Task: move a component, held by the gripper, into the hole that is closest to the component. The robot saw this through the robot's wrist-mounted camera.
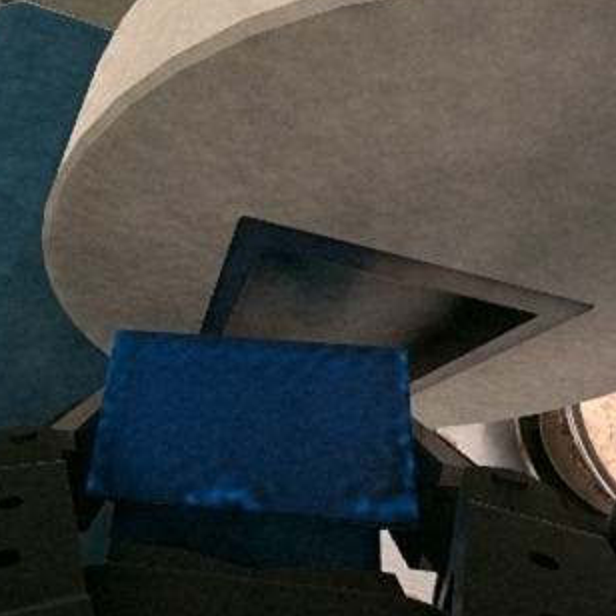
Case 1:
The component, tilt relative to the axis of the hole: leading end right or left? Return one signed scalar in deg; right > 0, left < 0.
-3

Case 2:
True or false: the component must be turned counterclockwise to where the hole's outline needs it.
False

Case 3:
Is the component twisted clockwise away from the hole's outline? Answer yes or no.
No

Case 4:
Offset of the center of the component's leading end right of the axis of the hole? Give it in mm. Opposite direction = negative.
-24

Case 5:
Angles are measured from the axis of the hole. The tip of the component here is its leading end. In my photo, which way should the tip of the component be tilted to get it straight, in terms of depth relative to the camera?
Away from the camera

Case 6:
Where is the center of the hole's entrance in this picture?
[336, 344]

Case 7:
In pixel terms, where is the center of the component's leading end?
[248, 388]

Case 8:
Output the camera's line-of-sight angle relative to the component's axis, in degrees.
70

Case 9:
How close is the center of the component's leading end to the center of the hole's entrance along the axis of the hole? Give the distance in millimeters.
16 mm

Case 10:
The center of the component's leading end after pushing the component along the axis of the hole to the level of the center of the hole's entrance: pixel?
[255, 338]

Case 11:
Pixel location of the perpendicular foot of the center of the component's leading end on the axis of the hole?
[333, 396]
